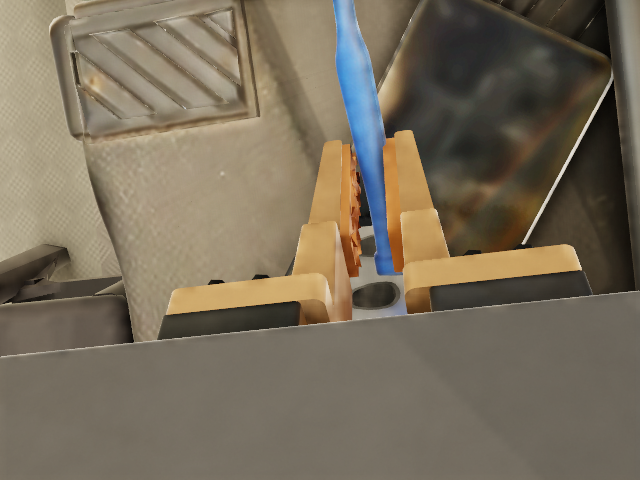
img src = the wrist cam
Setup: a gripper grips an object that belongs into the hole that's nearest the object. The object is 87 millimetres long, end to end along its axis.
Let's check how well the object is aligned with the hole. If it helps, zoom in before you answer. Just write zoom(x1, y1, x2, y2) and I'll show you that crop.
zoom(310, 190, 480, 360)
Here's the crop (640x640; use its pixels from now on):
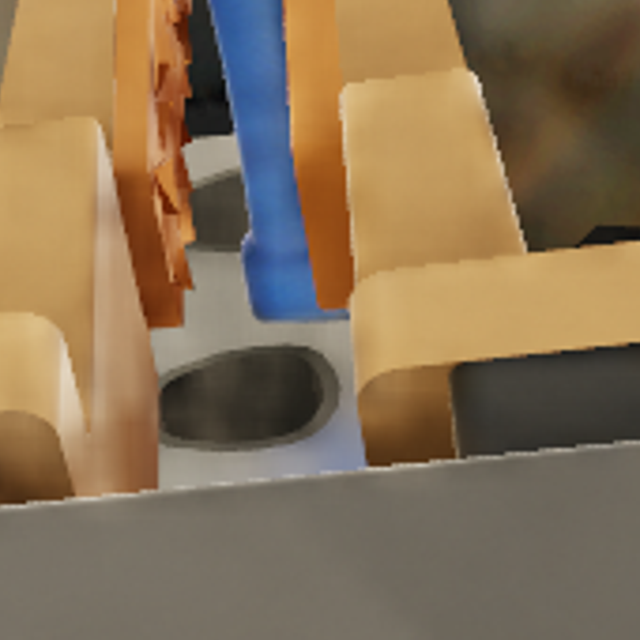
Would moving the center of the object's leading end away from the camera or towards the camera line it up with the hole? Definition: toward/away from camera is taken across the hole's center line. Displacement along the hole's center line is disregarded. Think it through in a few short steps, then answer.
Leading end at (308, 320), hole at (238, 398)
Gap along the axis ≈ 4.8 mm
Pushed straight in, it lands at (317, 368)
Its miss has a component of 16.0 px away from the camera
Scale that way ≈ 8.85 px/mm
Offset = 16.0 / 8.85 = 1.8 mm
So: Towards
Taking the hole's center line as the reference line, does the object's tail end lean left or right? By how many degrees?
1 deg left
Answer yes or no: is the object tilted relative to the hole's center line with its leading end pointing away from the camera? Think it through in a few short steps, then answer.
Leading end at (308, 320)
20 mm back along its center line: (272, 123)
If it were straight, that would be at (272, 107)
The difference has a component of 14.6 px towards the camera
At about 8.41 px/mm, that's 14.6 / 8.41 = 1.7 mm
Its tail end leans asin(1.7 / 20) = 5° that way, so its leading end points away from the camera
So: Yes
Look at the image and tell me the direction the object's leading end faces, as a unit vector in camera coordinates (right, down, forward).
[0.20, 0.72, 0.66]
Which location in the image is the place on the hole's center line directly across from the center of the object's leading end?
(229, 350)
